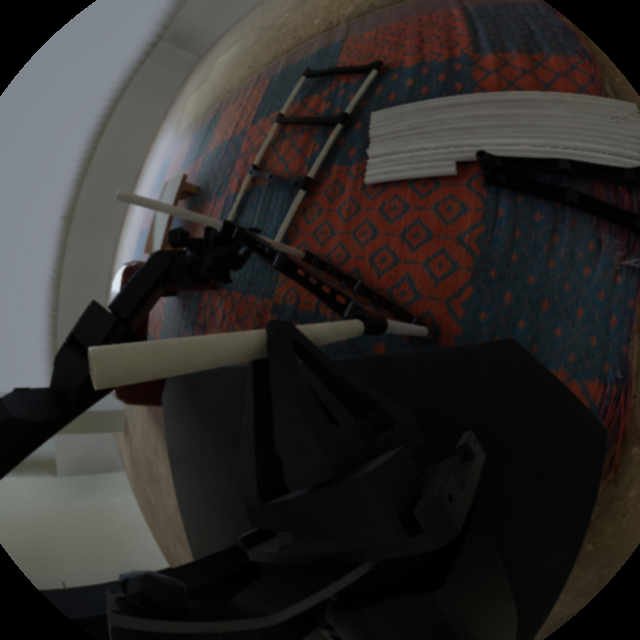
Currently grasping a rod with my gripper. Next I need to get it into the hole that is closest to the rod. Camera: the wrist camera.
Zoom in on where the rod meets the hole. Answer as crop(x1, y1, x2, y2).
crop(300, 280, 400, 380)
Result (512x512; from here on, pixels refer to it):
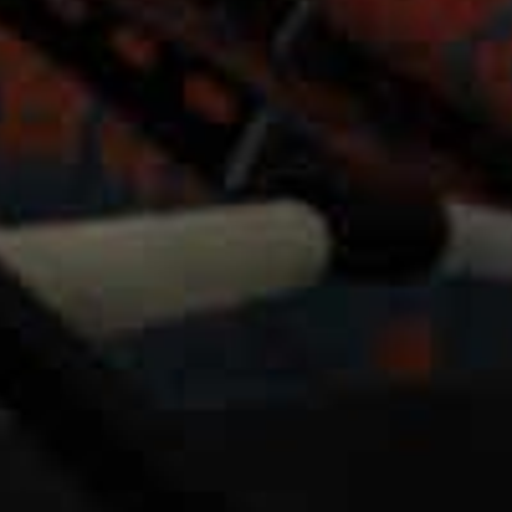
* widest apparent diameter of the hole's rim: 87 px
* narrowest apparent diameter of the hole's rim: 73 px
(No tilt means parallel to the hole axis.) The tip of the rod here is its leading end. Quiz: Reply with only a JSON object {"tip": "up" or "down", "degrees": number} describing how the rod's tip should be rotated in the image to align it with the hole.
{"tip": "down", "degrees": 7}
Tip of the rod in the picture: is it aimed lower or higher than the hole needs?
higher
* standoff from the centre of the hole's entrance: 6 mm
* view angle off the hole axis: 31°
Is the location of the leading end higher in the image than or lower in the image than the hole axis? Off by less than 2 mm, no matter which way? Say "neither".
lower
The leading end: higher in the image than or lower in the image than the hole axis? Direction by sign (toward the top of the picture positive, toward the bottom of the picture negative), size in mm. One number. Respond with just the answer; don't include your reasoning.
-5
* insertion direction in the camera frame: [0.63, 0.08, 0.77]
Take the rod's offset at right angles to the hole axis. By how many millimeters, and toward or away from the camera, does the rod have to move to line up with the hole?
2 mm away from the camera.
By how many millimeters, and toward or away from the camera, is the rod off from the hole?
2 mm toward the camera.
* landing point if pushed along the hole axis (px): (311, 248)
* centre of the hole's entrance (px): (301, 216)
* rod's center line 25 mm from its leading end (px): (209, 259)
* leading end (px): (290, 245)
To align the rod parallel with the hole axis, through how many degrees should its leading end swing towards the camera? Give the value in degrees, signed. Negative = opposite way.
+6
